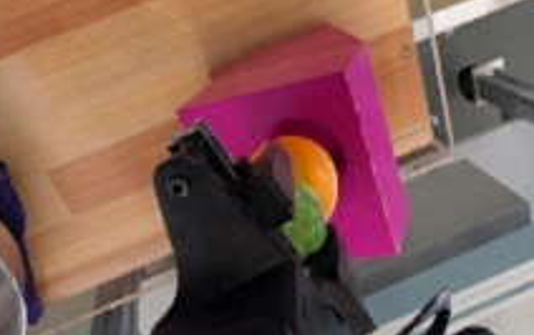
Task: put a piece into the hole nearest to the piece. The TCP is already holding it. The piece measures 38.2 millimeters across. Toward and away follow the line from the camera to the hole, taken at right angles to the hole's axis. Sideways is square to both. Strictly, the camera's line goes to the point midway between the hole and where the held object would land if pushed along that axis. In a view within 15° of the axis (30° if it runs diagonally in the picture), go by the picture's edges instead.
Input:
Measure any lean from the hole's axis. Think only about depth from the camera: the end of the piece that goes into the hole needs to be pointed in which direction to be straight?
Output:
Toward the camera
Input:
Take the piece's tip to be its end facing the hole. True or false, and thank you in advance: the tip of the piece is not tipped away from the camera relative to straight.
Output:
False
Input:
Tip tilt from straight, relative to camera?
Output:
12° away from the camera.
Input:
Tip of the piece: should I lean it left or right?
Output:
Right.
